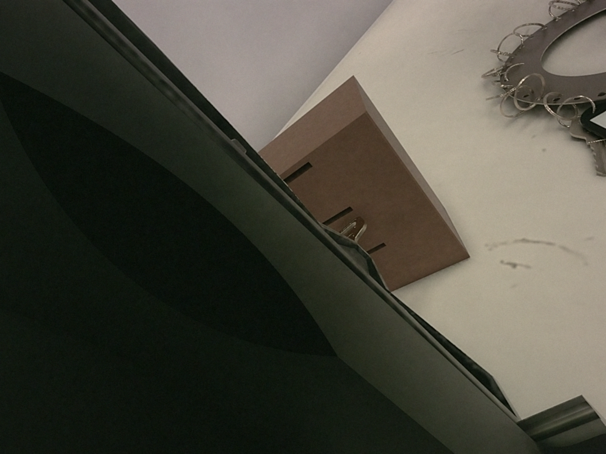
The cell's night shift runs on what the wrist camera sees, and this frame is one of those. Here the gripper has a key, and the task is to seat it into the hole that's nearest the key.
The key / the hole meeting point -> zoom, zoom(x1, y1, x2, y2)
zoom(290, 180, 400, 290)
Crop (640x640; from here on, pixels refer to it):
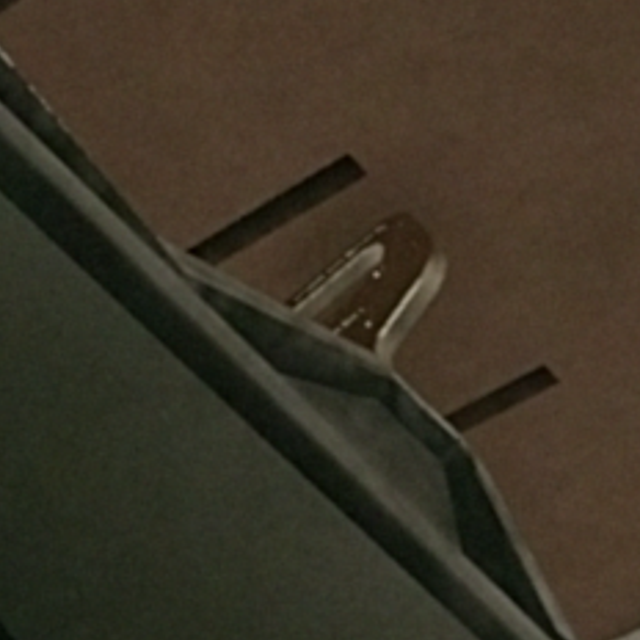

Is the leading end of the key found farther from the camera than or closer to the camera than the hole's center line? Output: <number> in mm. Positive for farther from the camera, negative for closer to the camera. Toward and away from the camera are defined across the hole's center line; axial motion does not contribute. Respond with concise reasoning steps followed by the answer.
Leading end at (327, 277), hole at (246, 230)
Gap along the axis ≈ 9.2 mm
Pushed straight in, it lands at (318, 211)
Its miss has a component of 10.2 px closer to the camera
Scale that way ≈ 8.13 px/mm
Offset = 10.2 / 8.13 = 1.3 mm
So: -1.3

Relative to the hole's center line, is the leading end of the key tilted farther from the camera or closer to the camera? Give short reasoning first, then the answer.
If it were straight, the key would be seen about 42° from end-on
It's seen about 25° from end-on
Its rear end leans 42 - 25 = 17° closer to the camera, so its leading end points farther from the camera
So: Farther

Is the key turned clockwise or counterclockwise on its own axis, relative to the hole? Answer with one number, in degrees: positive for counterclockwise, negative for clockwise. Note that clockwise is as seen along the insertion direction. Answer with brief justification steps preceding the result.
Across its leading end, its midline runs from (253, 340) to (405, 211)
Matched to the hole, that would run from (244, 331) to (413, 221)
So it's rolled about 8° counterclockwise
So: 8

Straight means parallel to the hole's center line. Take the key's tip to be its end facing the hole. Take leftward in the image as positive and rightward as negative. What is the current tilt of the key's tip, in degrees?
-3°

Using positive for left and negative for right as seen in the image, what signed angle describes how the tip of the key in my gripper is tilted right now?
-3°
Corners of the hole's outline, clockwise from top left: (130, 283), (348, 152), (369, 174), (152, 303)
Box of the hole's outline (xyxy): [130, 152, 369, 303]
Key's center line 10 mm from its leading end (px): (330, 328)
